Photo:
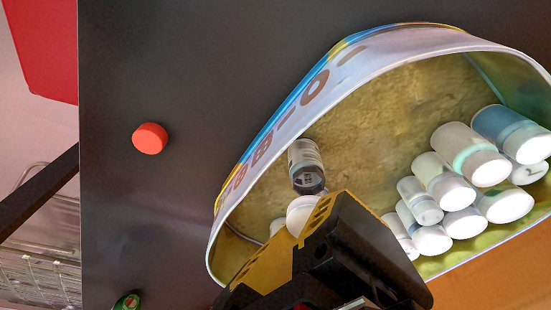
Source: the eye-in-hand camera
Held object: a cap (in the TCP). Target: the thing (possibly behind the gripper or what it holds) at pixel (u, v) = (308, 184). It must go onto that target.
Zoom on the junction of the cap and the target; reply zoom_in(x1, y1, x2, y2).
zoom_in(250, 150, 360, 260)
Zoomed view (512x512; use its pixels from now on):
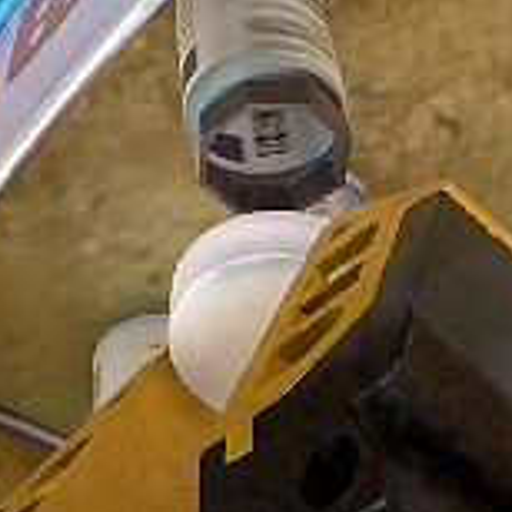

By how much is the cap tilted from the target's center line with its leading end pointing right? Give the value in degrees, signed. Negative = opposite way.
5

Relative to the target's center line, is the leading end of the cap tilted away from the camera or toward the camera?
Away

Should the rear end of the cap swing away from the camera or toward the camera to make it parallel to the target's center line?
Away

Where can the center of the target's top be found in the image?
x=273, y=162

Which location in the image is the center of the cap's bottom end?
x=281, y=296

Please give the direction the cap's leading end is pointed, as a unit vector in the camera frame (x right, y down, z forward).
[0.11, -0.47, 0.87]

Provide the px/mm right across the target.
5.8

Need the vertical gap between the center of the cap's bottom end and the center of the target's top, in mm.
30

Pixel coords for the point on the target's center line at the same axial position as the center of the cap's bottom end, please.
x=296, y=295

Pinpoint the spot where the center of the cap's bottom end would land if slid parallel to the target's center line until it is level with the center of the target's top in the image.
x=260, y=162

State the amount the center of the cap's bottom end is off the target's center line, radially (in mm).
2

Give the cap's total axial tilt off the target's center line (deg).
9
